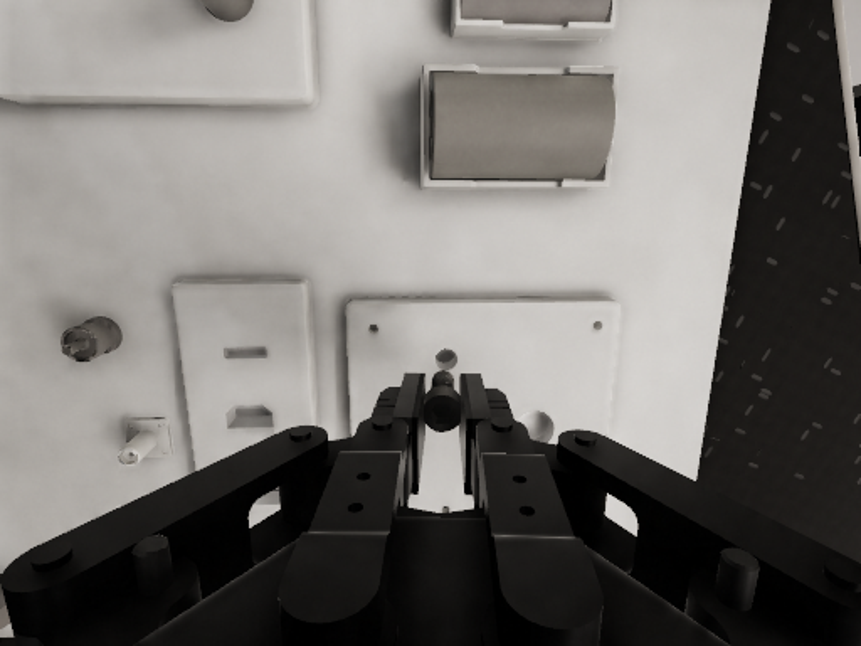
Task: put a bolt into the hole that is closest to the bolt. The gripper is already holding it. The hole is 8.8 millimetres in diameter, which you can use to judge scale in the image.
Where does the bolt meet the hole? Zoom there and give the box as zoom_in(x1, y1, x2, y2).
zoom_in(360, 280, 530, 450)
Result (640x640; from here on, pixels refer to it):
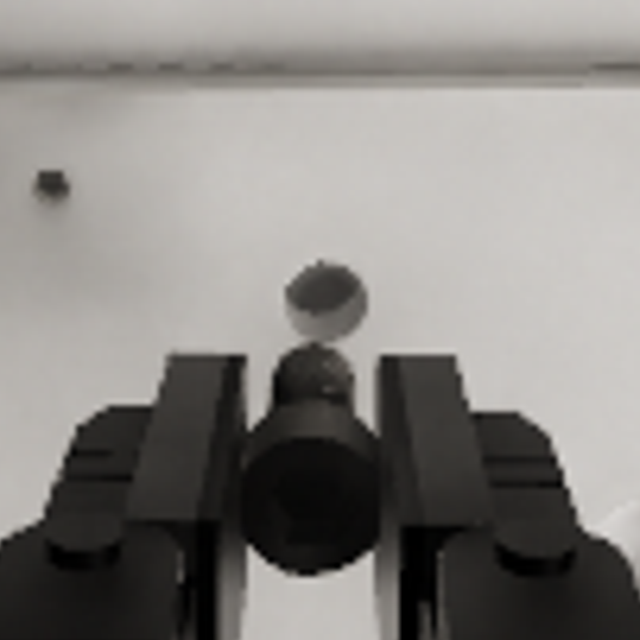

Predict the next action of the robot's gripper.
Tilt the bolt's tail end 5 degrees right, pivoting on its leading end. Move the bolt 3 mm right and 1 mm closer to the camera. Then push it straight in.
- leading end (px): (313, 381)
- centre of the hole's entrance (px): (325, 303)
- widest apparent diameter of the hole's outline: 83 px
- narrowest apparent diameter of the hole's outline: 78 px
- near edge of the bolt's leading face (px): (303, 342)
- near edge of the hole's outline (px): (315, 264)
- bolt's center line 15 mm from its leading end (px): (312, 443)
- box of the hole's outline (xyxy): [284, 263, 366, 342]
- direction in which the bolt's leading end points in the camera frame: [0.03, -0.25, 0.97]
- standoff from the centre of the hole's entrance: 19 mm
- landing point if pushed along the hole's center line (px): (298, 318)
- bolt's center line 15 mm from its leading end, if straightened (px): (326, 442)
